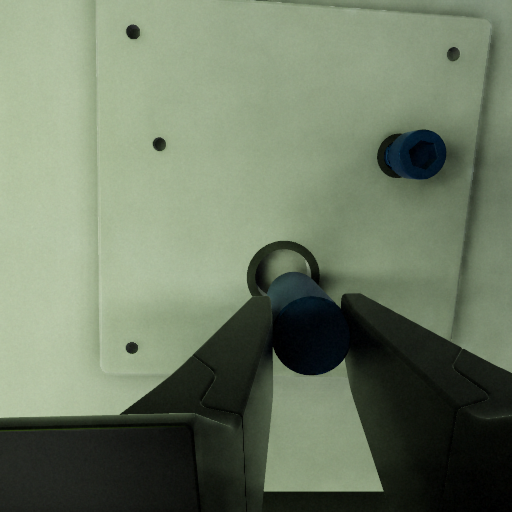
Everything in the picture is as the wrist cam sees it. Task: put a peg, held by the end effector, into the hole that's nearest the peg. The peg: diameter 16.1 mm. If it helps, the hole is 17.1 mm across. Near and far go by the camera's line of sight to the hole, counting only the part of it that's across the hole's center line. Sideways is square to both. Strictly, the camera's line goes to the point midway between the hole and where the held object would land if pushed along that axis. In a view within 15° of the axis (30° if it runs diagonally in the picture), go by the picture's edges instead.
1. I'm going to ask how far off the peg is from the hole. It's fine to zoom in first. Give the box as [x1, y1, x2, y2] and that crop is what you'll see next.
[180, 160, 420, 400]
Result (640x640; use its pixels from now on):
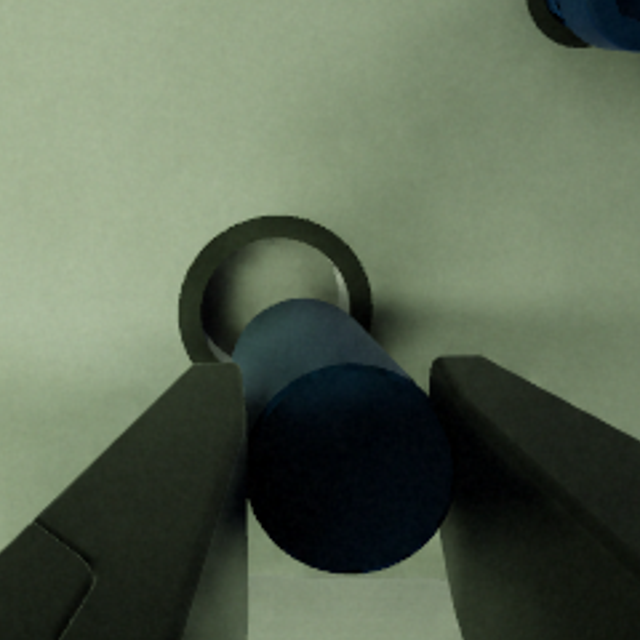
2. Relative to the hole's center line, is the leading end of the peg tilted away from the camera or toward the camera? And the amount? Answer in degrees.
8 degrees away
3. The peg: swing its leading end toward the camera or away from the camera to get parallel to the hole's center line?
toward
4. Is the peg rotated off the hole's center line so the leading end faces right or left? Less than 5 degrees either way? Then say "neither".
neither
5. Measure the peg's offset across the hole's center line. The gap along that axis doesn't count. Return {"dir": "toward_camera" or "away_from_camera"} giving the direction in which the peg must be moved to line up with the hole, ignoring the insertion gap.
{"dir": "toward_camera"}
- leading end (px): x=302, y=368
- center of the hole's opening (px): x=275, y=312
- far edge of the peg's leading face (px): x=335, y=431
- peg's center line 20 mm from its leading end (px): x=317, y=400
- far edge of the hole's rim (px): x=309, y=376
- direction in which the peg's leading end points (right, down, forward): [0.00, -0.07, 1.00]
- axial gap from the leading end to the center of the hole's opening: 3 mm
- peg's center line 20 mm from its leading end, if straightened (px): x=331, y=424
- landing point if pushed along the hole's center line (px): x=299, y=362
